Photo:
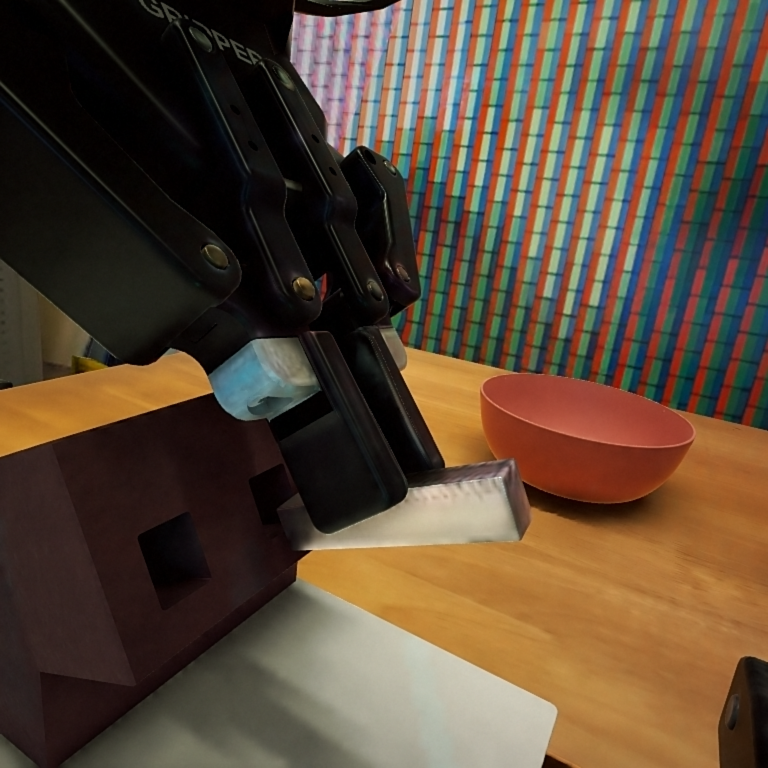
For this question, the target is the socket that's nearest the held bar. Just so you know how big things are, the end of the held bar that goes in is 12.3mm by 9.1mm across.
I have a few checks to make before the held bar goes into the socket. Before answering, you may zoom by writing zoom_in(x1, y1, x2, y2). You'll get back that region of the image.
zoom_in(170, 330, 450, 610)
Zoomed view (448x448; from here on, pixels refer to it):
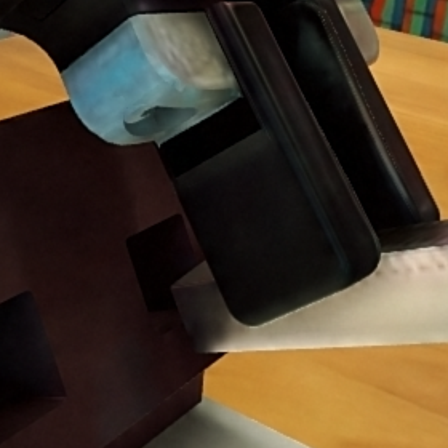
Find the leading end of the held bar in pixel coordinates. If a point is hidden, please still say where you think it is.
(199, 305)
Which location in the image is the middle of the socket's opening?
(169, 273)
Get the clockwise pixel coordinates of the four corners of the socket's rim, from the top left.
(124, 239), (180, 211), (210, 304), (157, 339)
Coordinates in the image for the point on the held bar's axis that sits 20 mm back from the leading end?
(303, 295)
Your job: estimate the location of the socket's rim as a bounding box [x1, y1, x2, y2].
[124, 211, 210, 339]
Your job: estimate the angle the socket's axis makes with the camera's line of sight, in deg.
44
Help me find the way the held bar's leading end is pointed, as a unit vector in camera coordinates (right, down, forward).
[-0.81, 0.21, 0.55]
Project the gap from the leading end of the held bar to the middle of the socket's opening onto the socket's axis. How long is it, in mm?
1 mm
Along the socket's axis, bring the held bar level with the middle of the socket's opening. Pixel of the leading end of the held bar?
(192, 306)
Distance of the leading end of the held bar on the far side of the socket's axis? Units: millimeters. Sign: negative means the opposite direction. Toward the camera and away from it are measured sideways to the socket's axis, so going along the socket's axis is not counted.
4
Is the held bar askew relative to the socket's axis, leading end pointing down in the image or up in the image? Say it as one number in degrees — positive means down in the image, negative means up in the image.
0
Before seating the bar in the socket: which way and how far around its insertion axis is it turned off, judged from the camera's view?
counterclockwise 5°
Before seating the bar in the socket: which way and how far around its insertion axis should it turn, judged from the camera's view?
clockwise 5°
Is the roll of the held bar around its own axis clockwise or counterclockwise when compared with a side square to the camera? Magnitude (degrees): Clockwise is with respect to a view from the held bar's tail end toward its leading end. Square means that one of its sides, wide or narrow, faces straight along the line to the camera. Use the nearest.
26° counterclockwise
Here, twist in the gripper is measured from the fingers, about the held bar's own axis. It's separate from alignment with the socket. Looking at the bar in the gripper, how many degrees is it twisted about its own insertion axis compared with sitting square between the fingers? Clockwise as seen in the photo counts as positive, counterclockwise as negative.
-11°
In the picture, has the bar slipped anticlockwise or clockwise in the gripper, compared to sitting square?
anticlockwise
